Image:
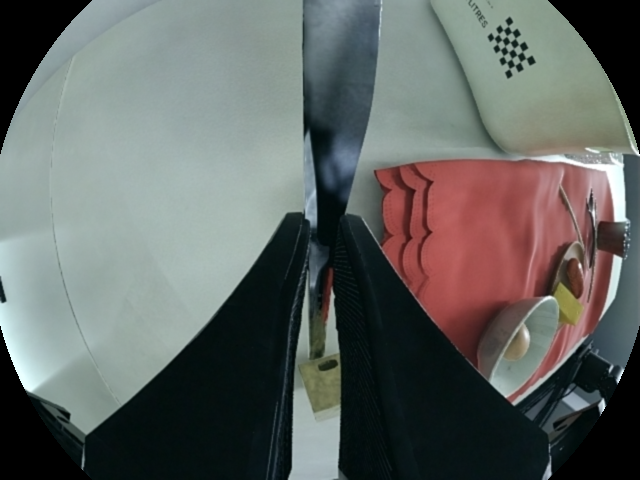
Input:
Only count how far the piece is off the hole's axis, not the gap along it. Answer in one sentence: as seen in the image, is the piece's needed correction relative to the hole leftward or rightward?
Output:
Its needed correction is rightward.
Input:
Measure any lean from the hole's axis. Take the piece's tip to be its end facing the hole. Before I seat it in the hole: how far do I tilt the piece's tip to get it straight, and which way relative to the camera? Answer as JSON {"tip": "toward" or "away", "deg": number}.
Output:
{"tip": "toward", "deg": 7}
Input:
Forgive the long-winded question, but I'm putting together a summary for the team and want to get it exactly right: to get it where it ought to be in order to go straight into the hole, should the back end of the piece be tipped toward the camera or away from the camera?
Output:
Away
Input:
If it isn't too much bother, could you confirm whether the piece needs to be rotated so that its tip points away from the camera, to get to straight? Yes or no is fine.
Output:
No
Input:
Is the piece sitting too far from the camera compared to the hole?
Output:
Yes
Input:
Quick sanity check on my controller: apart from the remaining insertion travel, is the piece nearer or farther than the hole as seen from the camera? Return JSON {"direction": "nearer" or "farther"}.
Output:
{"direction": "farther"}
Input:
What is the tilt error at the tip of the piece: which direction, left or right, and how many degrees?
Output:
Left, 3°
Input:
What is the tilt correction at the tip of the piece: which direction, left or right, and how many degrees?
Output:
Right, 3°
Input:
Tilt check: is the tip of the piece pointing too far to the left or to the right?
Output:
left
